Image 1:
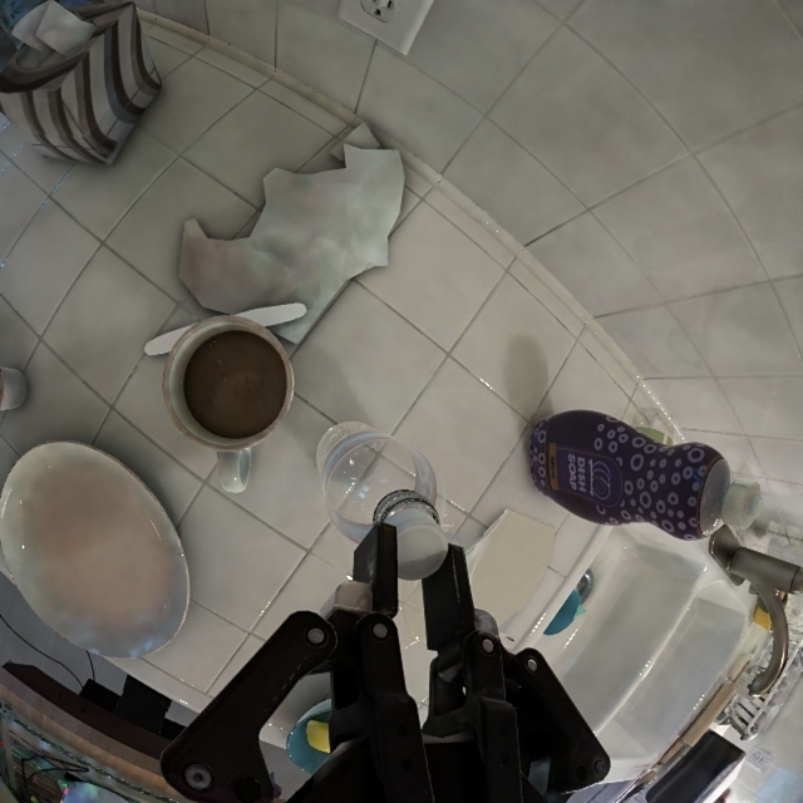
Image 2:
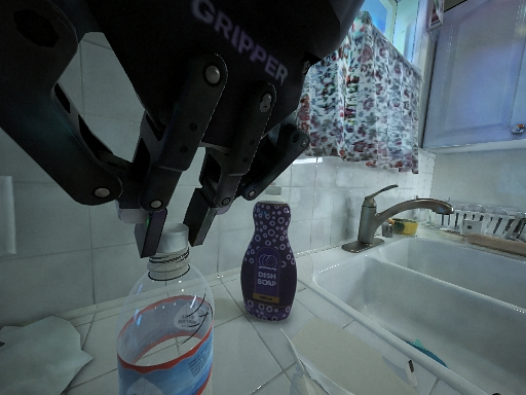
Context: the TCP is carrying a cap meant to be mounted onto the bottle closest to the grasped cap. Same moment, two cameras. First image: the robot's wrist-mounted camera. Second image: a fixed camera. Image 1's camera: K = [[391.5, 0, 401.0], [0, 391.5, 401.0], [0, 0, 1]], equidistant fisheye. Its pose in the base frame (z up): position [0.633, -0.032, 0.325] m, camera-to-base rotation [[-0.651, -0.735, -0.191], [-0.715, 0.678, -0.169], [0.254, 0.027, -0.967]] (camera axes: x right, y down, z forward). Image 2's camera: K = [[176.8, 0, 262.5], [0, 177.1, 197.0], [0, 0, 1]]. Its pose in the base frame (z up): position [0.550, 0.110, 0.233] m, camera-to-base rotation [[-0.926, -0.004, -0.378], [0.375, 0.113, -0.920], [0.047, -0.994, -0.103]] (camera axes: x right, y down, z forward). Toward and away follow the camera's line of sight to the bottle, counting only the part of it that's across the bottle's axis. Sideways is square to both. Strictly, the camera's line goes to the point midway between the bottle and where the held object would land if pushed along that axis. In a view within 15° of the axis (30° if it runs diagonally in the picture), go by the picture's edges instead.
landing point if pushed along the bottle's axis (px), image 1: (405,535)
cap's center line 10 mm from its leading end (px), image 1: (415,549)
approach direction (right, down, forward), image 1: [-0.25, -0.03, 0.97]
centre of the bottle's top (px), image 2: (169,247)
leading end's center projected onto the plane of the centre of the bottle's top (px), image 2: (167,249)
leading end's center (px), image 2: (167,245)
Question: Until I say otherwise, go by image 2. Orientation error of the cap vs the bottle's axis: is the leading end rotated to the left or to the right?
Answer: left
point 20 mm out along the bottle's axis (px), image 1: (429,549)
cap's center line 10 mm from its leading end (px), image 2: (168,231)
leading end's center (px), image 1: (407,538)
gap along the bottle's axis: 3 mm
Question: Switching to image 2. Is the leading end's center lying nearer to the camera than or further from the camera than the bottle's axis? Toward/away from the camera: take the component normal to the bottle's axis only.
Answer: nearer
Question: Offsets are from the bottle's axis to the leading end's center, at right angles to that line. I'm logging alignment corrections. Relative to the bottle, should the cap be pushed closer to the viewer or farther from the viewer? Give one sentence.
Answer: It should be pushed farther from the viewer.
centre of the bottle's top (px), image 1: (413,531)
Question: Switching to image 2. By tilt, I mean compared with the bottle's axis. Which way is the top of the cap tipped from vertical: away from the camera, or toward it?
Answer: toward
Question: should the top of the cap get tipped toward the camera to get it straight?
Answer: no
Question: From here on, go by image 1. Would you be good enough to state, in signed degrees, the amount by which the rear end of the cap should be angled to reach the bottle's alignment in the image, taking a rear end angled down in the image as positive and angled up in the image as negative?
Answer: -5°
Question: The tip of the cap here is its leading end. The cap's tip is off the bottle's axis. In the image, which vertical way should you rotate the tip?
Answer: Down
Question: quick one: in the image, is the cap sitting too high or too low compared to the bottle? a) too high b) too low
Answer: b
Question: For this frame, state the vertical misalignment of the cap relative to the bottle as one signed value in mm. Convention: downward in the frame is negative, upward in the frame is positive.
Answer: -2 mm
